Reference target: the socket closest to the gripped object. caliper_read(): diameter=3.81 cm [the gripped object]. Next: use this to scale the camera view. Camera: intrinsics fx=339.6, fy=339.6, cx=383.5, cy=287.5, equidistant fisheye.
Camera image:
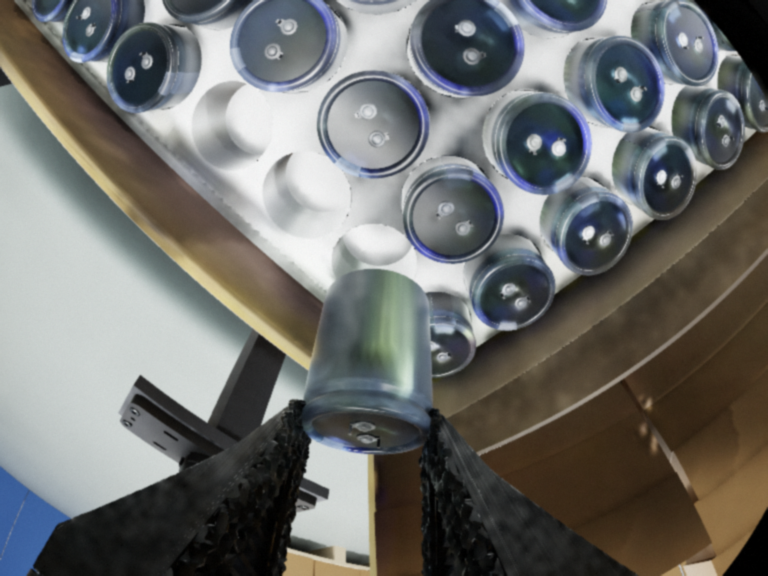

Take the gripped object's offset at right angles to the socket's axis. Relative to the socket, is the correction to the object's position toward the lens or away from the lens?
Away from the lens
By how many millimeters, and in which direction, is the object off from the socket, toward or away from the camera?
2 mm toward the camera
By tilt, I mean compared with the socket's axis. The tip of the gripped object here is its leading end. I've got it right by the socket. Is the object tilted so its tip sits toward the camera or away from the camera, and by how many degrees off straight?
Tip toward the camera, 12°
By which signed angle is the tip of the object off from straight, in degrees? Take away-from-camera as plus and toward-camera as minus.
-12°
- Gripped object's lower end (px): (376, 305)
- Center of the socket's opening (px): (373, 264)
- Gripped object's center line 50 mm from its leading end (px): (365, 435)
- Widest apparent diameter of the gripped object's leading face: 104 px
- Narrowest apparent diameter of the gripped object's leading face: 70 px
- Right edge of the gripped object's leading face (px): (427, 311)
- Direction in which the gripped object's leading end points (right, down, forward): [0.05, -0.71, 0.71]
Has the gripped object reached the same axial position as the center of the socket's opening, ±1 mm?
No
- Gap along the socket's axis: 34 mm
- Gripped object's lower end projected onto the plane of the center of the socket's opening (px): (381, 261)
